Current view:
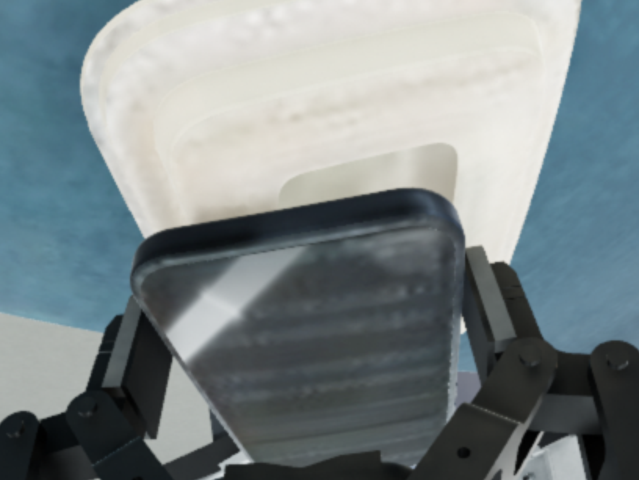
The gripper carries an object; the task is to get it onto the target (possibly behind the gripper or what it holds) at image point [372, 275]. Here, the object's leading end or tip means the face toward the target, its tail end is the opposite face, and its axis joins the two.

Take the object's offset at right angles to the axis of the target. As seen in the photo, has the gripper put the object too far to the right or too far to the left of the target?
It has put it too far to the left.
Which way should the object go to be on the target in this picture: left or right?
right
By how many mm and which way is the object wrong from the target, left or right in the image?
21.3 mm left
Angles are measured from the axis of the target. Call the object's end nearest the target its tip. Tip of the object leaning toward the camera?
No
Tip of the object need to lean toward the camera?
Yes
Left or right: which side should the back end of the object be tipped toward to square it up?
Right
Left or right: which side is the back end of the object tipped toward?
Left
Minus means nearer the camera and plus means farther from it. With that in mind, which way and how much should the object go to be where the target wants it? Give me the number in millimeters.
-30.2 mm
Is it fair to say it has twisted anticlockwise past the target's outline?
Yes
